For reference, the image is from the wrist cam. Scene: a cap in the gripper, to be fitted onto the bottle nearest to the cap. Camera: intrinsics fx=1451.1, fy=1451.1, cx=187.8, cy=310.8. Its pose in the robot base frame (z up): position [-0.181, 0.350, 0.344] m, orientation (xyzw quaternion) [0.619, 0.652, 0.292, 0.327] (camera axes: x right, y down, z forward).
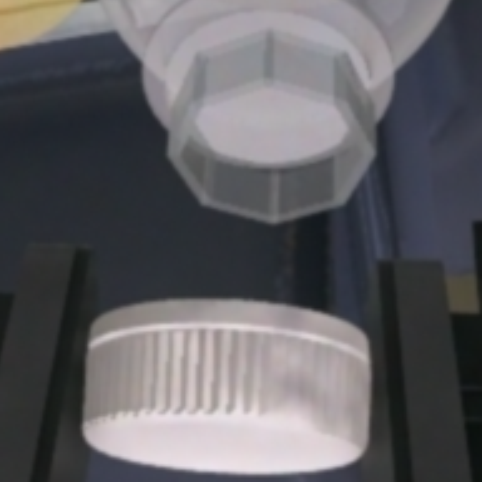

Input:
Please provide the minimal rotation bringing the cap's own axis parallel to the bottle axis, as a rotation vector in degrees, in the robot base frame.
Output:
[1, -22, 0]

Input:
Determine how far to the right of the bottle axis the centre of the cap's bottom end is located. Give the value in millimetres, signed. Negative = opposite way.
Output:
-3.7

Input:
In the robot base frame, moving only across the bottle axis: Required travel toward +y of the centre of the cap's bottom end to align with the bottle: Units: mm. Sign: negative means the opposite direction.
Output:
3.7

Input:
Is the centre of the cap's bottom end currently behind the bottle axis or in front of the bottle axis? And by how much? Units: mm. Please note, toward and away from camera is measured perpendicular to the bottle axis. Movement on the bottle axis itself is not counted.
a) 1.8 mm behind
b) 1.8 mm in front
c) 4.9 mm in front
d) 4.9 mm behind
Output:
b

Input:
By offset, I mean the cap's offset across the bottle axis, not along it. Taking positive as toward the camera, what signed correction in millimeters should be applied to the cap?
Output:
-1.8 mm

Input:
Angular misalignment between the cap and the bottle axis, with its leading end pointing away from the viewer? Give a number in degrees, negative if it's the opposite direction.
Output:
-22.4

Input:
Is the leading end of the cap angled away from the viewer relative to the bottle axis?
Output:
No

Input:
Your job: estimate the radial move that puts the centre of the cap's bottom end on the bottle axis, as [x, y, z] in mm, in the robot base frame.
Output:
[1.8, 3.7, 0.0]

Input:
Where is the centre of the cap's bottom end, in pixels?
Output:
(229,337)

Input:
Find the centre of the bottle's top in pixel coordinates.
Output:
(271,154)

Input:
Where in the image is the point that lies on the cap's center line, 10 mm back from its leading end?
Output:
(224,431)

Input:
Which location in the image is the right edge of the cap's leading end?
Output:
(369,344)

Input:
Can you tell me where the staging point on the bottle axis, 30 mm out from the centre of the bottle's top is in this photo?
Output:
(263,359)

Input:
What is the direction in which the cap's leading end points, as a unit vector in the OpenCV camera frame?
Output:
[0.06, -0.96, 0.27]

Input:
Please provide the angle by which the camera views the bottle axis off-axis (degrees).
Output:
45.6°

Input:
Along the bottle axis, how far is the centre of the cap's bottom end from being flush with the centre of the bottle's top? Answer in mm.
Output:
28.7 mm

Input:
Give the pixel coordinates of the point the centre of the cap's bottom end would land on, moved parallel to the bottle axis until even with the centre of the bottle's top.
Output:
(240,141)

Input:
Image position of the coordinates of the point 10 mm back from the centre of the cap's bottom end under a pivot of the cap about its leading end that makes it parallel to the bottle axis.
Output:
(224,416)
